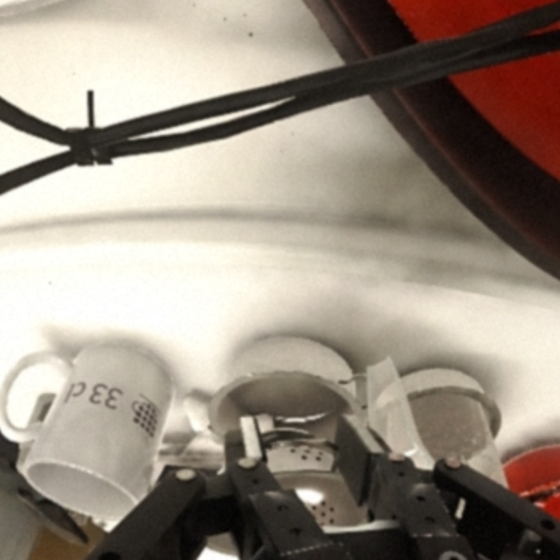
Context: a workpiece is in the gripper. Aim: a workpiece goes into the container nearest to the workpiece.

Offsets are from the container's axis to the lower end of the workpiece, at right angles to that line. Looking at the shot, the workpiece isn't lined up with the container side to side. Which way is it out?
Left
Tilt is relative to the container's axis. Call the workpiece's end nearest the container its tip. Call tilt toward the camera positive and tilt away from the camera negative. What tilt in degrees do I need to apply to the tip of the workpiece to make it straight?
+3°
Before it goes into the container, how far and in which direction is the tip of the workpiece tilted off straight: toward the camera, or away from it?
3° away from the camera
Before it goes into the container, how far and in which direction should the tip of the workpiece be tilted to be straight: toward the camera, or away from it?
3° toward the camera
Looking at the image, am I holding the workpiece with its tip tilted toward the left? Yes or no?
Yes
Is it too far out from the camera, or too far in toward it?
Too far in toward the camera, 12.4 mm.
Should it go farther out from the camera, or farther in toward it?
Farther out from the camera, 12.4 mm.
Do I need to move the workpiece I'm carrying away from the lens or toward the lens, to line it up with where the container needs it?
I need to move it away from the lens.
